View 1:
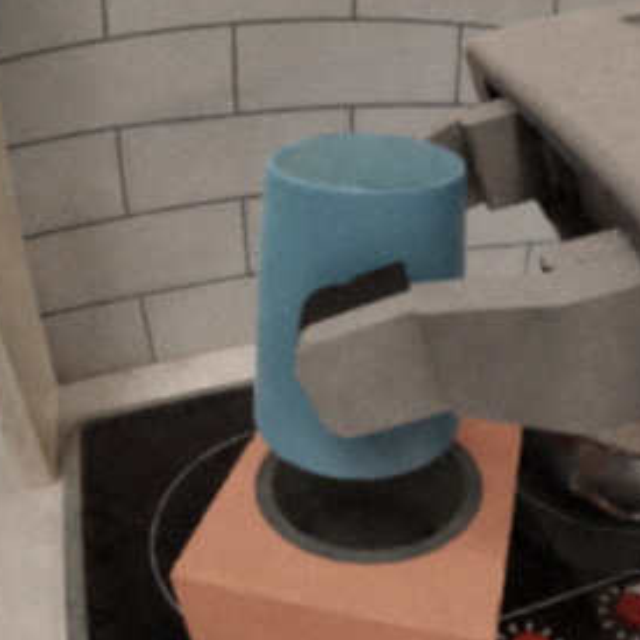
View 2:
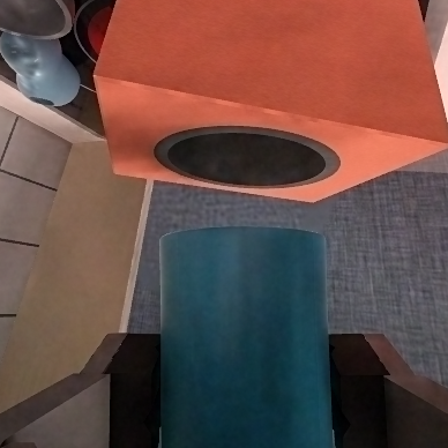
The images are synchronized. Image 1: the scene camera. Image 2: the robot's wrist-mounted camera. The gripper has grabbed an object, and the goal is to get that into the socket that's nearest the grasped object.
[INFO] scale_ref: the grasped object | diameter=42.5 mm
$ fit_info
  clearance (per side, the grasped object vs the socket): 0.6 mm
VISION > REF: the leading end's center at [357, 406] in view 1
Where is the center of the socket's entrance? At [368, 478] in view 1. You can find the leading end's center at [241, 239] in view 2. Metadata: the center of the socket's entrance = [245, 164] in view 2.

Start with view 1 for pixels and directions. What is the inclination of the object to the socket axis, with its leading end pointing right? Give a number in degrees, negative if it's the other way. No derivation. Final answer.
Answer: -1
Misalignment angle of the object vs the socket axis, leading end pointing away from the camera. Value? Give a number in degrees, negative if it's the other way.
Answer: 5
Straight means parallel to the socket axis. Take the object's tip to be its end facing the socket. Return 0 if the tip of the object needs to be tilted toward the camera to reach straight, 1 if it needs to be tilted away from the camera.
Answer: 0
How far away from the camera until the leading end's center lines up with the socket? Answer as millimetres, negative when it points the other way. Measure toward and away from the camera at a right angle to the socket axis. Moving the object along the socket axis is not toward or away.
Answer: 0.4
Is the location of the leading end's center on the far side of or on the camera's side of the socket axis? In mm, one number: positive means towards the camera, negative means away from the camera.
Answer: 0.4
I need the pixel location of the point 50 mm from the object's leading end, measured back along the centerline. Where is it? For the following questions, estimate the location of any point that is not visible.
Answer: [365, 169]
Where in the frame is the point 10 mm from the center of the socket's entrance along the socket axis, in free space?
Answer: [369, 443]
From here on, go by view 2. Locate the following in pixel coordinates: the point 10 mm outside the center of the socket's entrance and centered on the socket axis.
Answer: [242, 200]
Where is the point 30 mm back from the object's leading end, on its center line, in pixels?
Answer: [244, 384]
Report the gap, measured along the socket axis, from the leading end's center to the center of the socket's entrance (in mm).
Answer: 19.8 mm
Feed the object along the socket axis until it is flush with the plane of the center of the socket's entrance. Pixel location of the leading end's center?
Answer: [245, 167]
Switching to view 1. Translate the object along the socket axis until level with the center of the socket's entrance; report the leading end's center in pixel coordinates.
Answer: [357, 479]
